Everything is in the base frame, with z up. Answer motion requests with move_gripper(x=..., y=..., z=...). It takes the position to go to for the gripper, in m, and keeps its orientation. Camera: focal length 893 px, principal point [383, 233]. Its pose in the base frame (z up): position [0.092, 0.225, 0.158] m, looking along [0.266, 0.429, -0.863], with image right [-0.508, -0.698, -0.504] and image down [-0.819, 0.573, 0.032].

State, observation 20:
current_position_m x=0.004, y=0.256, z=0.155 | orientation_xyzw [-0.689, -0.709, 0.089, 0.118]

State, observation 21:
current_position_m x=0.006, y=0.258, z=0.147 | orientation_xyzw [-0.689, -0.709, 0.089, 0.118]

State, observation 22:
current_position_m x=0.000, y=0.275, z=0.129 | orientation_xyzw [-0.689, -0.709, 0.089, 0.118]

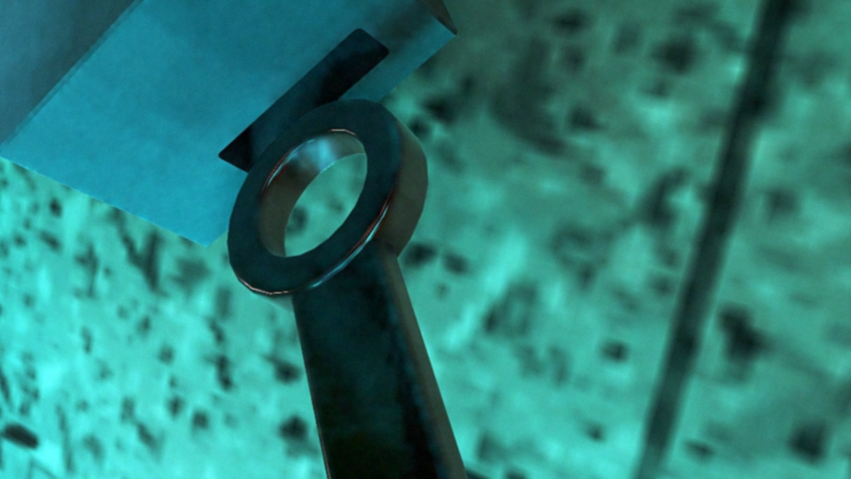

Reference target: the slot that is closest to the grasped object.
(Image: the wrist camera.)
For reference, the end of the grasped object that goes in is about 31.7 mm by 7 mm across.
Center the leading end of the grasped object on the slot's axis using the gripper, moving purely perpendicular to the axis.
move_gripper(x=0.000, y=0.275, z=0.129)
